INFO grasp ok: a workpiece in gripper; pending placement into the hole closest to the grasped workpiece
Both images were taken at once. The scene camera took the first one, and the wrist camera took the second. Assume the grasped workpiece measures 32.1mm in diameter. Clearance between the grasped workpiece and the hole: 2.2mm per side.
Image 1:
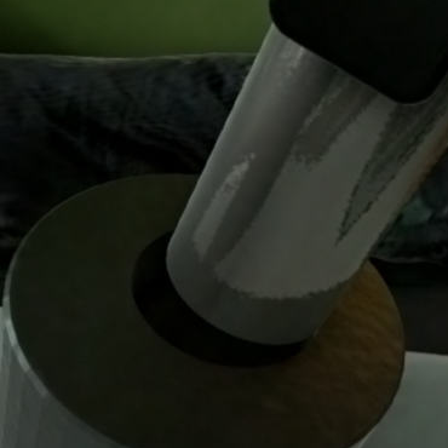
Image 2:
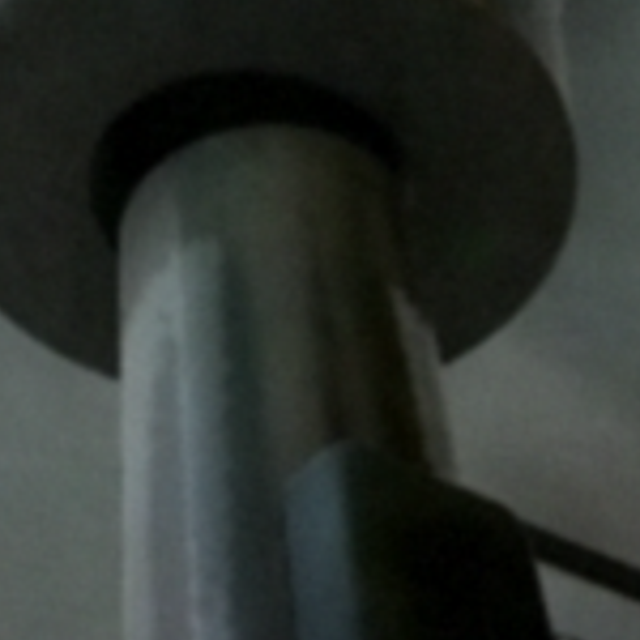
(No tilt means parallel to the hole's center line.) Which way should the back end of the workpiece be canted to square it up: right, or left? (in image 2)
It should be canted left.

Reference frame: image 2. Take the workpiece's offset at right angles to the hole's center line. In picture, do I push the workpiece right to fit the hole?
No

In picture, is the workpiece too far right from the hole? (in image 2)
Yes

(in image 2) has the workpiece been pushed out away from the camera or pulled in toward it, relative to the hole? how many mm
pushed out away from the camera, 1.3 mm

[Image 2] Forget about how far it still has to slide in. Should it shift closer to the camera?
Yes
